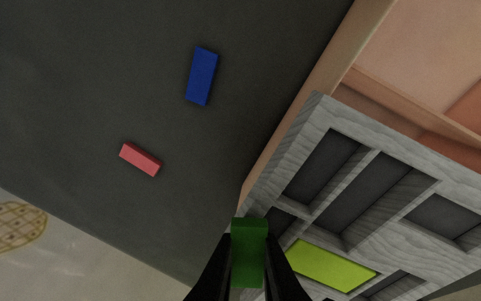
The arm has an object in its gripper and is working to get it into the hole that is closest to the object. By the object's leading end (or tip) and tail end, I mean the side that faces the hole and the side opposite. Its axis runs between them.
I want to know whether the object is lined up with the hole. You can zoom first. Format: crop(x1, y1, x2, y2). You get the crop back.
crop(170, 141, 330, 301)
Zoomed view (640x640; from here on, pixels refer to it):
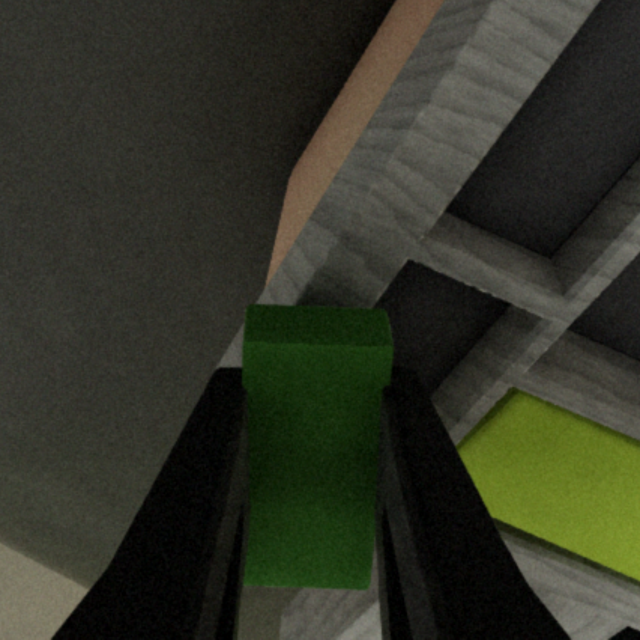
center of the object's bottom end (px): (309, 428)
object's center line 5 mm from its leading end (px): (310, 459)
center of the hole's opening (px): (397, 388)

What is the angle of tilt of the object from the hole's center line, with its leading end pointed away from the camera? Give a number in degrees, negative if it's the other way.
8

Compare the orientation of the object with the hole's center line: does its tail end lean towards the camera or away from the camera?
towards

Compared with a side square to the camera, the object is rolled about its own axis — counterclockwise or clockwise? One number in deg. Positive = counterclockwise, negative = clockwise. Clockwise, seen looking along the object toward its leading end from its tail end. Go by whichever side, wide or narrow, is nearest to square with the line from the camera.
-4

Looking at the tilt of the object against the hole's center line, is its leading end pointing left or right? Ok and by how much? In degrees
left, 6 degrees

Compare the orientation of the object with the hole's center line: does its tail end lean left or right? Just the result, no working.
right
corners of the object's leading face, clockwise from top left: (246, 300), (387, 305), (365, 540), (241, 535)

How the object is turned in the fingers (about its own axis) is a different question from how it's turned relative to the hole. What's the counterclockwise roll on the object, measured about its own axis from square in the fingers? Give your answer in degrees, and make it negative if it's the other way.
-2
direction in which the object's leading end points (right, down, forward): [0.01, -0.30, 0.95]
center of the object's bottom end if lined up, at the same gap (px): (400, 437)

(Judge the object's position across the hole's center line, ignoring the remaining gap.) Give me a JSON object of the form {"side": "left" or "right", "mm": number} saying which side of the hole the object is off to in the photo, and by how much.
{"side": "left", "mm": 12.9}

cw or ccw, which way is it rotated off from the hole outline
ccw

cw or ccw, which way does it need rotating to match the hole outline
cw
